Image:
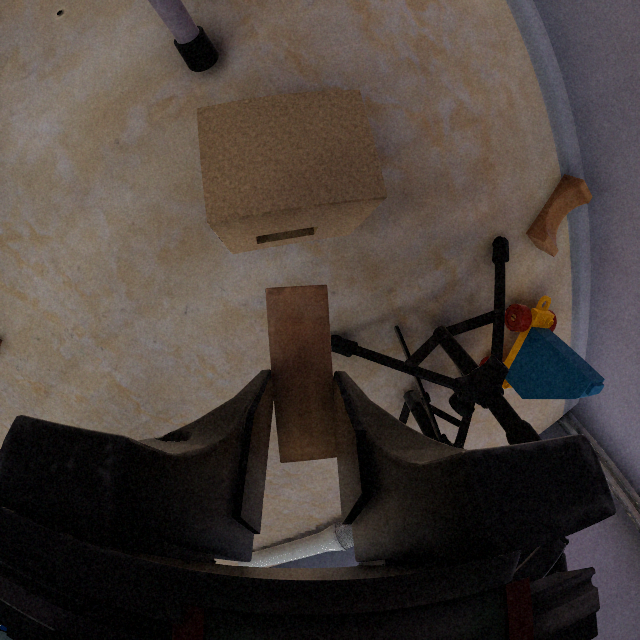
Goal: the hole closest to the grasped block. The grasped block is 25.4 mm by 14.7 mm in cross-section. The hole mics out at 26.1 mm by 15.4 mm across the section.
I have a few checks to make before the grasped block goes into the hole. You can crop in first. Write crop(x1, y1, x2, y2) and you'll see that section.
crop(130, 180, 480, 530)
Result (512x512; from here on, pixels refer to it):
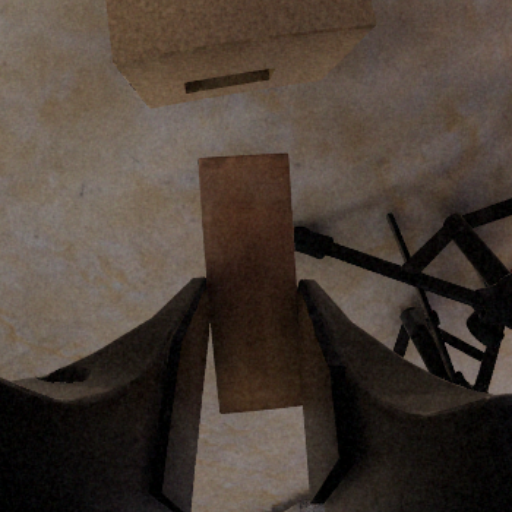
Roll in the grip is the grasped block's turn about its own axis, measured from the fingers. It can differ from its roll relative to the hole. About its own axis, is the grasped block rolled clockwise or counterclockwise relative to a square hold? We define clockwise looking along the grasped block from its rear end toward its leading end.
Clockwise
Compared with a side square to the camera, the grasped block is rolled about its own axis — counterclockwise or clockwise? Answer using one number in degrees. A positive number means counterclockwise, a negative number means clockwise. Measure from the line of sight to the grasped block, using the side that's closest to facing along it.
-3
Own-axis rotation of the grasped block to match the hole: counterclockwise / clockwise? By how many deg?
0°
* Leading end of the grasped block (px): (242, 156)
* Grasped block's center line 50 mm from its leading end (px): (253, 323)
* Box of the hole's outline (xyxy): [182, 67, 275, 93]
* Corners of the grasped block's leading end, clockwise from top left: (197, 157), (289, 152), (281, 155), (199, 160)
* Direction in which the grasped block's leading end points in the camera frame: [-0.06, -1.00, -0.04]
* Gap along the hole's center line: 22.5 mm
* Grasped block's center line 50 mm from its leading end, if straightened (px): (272, 321)
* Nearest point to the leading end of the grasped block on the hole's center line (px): (242, 156)
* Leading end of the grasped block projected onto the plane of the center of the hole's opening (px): (229, 82)
